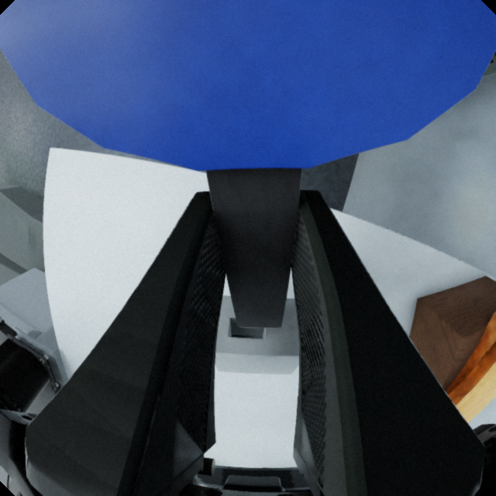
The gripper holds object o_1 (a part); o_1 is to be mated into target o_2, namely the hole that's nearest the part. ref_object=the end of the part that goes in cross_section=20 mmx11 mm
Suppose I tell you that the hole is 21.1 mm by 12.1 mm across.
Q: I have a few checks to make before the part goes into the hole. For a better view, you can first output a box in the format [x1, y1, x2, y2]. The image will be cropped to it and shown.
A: [170, 230, 330, 390]
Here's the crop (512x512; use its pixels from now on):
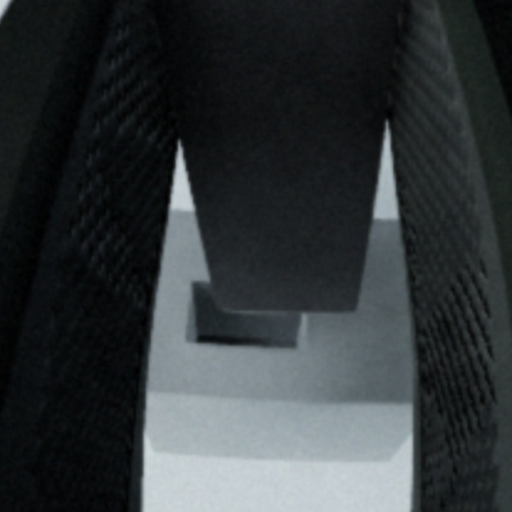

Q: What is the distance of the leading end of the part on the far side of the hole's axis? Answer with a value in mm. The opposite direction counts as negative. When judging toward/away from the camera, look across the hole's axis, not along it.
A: -5

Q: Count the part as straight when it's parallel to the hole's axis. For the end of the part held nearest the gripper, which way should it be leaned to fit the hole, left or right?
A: right

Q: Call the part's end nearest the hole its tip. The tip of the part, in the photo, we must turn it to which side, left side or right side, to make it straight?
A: left
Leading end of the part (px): [288, 299]
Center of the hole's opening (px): [247, 314]
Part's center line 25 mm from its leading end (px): [286, 215]
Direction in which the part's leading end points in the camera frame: [0.06, 0.68, 0.73]
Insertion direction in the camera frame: [-0.02, 0.69, 0.72]
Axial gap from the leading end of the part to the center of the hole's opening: 18 mm
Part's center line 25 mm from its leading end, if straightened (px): [301, 213]
